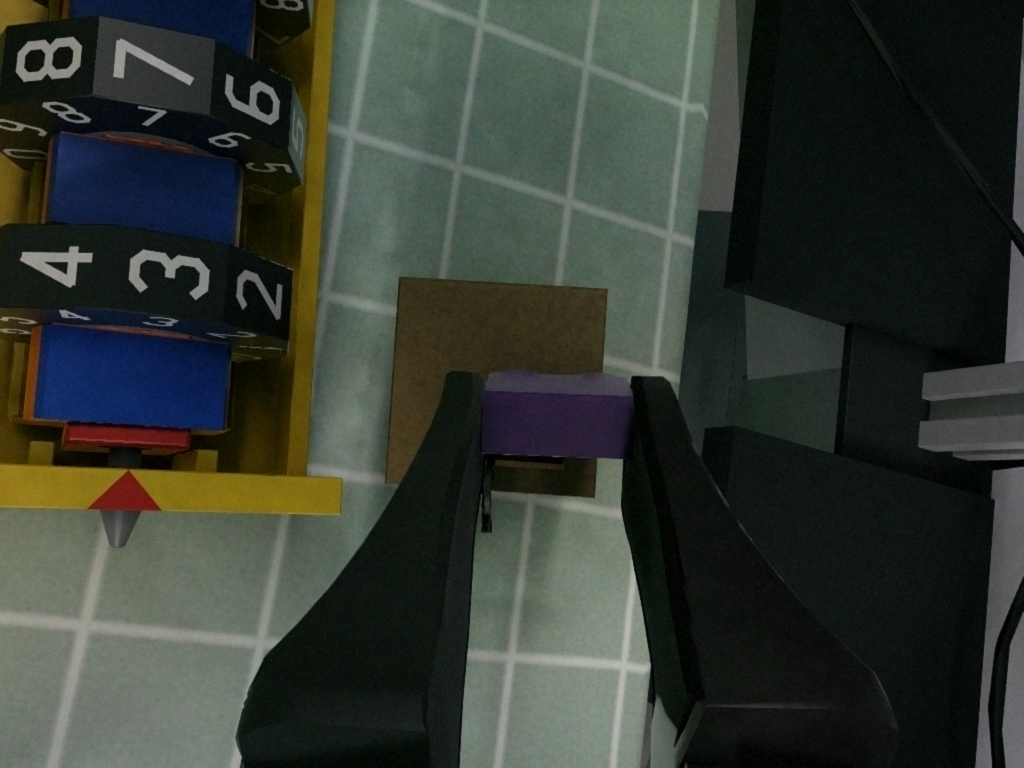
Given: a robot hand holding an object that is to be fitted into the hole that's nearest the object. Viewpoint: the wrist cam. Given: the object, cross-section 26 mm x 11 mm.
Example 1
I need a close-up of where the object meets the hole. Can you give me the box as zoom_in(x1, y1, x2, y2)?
zoom_in(400, 170, 770, 540)
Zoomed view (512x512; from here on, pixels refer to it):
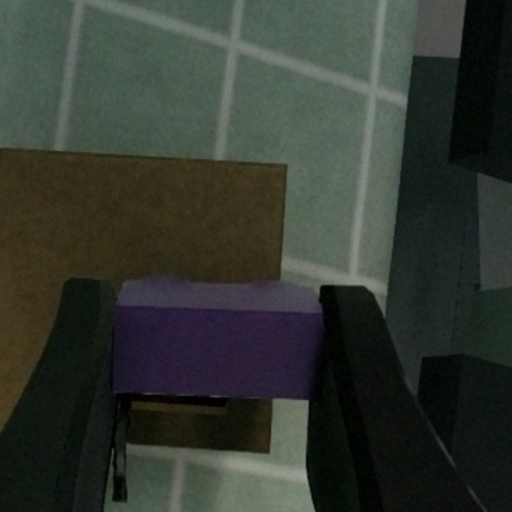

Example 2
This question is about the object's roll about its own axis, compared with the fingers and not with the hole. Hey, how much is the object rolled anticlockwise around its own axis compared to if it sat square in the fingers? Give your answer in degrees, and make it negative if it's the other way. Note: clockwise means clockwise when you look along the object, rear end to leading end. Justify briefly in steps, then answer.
Across its leading end, its midline runs from [142, 287] to [294, 292]
Square in the fingers, that would run from [142, 289] to [294, 291]
So it's rolled about 1° clockwise
Answer: -1

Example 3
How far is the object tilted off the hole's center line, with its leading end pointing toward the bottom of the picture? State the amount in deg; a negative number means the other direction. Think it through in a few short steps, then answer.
Leading end at [218, 290]
30 mm back along its center line: [217, 326]
If it were straight, that would be at [219, 280]
The difference has a component of 46.1 px toward the bottom of the picture
At about 7.41 px/mm, that's 46.1 / 7.41 = 6.2 mm
Its rear end leans asin(6.2 / 30) = 12° that way, so its leading end points toward the top of the picture
Answer: -12

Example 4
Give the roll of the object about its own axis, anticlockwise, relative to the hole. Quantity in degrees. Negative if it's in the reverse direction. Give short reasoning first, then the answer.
Across its leading end, its midline runs from [142, 287] to [294, 292]
Matched to the hole, that would run from [143, 285] to [294, 294]
So it's rolled about 1° anticlockwise
Answer: +1

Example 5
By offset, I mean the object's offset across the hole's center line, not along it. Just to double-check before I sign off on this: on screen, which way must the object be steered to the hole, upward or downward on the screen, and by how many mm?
Downward, 12.3 mm
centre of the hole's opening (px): [143, 367]
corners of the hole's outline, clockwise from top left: [58, 319], [233, 330], [228, 415], [53, 403]
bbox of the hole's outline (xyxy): [53, 319, 233, 415]
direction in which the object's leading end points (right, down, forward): [0.05, -0.17, 0.98]
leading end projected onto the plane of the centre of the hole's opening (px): [217, 292]
